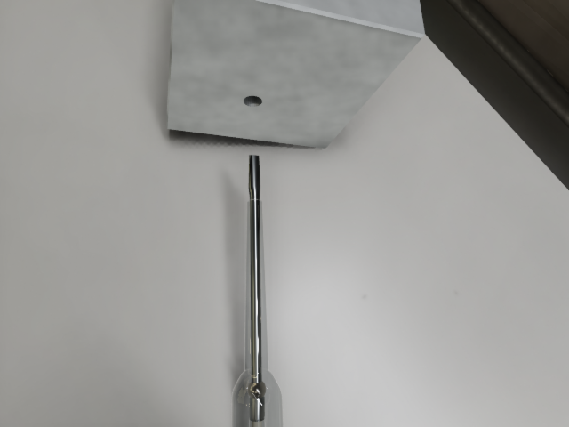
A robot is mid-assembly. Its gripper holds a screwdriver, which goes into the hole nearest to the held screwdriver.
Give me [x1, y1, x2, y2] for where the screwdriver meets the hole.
[150, 40, 350, 240]
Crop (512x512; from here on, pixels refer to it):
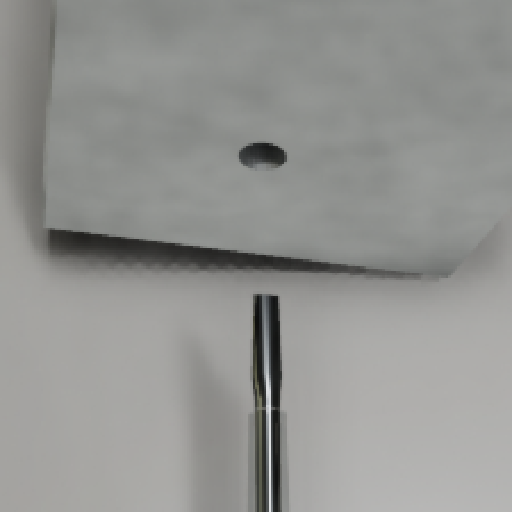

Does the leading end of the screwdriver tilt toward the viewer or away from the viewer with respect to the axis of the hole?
Toward

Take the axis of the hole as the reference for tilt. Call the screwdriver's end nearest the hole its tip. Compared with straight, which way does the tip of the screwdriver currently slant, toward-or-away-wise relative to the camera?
Toward the camera

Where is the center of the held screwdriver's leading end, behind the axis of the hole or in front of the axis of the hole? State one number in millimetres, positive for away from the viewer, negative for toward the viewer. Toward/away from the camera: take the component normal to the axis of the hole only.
-2

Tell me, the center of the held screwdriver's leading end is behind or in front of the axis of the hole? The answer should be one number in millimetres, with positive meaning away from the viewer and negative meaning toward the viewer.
-2

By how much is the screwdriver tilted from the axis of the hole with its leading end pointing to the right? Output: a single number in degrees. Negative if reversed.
-1

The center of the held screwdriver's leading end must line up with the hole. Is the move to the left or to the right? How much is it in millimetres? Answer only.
0 mm
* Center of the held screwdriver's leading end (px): [265, 295]
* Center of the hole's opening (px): [262, 156]
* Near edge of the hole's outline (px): [262, 142]
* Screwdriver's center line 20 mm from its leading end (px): [267, 468]
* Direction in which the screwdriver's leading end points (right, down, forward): [-0.02, -0.99, 0.13]
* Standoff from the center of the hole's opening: 19 mm
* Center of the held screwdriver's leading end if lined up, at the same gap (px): [262, 300]
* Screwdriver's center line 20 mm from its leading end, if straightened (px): [266, 461]
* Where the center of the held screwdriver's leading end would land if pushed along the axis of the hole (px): [265, 149]
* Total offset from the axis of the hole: 2 mm
